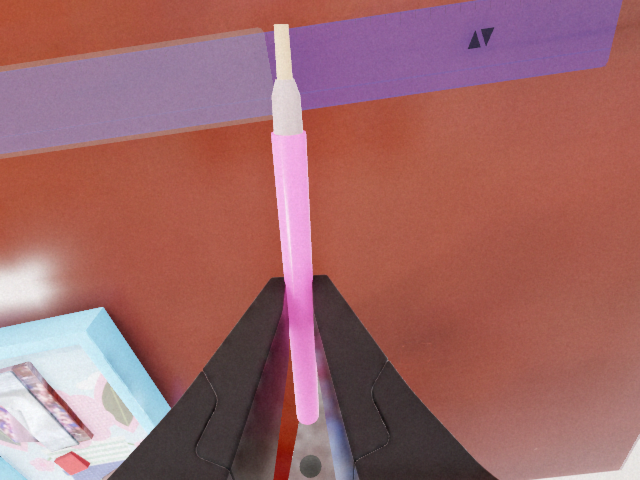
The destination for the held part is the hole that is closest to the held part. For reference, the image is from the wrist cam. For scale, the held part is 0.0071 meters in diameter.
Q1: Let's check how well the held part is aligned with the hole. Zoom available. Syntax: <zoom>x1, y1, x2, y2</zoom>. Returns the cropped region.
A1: <zoom>220, 280, 420, 480</zoom>
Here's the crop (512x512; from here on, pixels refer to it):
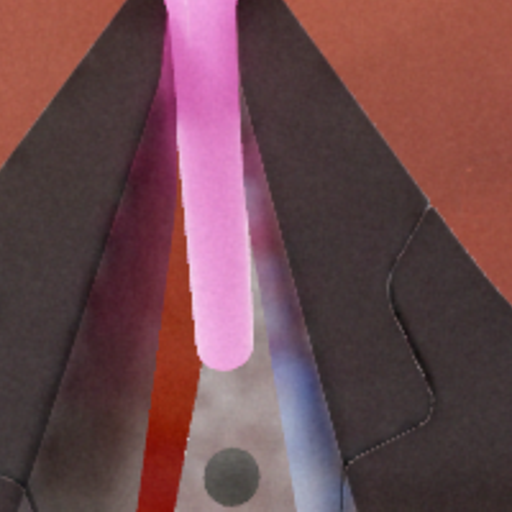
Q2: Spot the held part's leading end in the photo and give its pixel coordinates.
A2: (225, 344)
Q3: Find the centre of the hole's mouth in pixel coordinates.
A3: (231, 476)
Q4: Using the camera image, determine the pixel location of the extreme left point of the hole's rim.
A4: (203, 478)
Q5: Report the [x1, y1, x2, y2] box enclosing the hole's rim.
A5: [203, 447, 260, 506]
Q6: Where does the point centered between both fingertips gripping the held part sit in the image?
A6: (198, 27)
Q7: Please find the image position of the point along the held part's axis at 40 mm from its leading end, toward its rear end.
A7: (208, 97)
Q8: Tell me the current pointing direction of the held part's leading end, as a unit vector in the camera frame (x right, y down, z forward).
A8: [0.03, 0.88, 0.47]
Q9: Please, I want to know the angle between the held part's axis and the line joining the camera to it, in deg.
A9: 36°
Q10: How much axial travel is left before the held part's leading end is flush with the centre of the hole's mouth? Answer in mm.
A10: 34 mm
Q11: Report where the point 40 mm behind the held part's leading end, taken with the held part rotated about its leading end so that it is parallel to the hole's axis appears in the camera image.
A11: (213, 101)
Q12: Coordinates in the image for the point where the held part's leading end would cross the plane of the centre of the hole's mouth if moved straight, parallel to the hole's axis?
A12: (232, 495)
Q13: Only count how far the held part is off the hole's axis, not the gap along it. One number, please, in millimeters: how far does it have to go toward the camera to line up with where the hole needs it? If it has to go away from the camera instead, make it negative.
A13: -3 mm
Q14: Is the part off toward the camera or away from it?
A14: toward
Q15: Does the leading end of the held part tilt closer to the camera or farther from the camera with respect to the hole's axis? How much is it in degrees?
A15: closer, 1°
